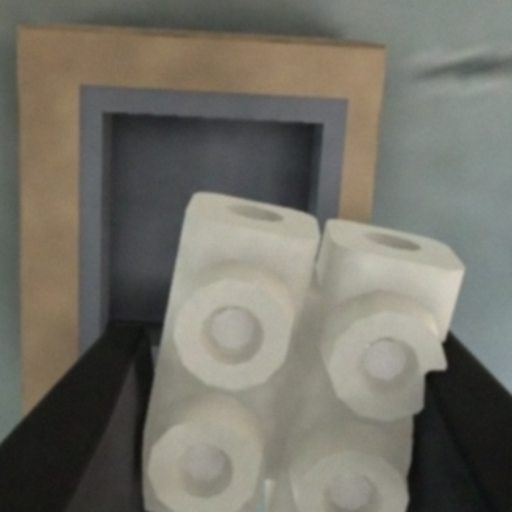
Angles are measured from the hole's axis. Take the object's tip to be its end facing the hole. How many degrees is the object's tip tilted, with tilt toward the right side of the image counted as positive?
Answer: 3.3°
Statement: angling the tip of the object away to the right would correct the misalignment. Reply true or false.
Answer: false
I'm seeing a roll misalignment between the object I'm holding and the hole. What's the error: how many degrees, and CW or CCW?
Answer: 8.4° CW
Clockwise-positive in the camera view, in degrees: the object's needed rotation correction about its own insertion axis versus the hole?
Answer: -8.4°
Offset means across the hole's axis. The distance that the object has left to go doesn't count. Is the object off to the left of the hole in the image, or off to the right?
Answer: It's off to the right.
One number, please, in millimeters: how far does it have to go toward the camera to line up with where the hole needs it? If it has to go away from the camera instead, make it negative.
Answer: +4 mm
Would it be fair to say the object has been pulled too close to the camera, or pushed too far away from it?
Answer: pushed
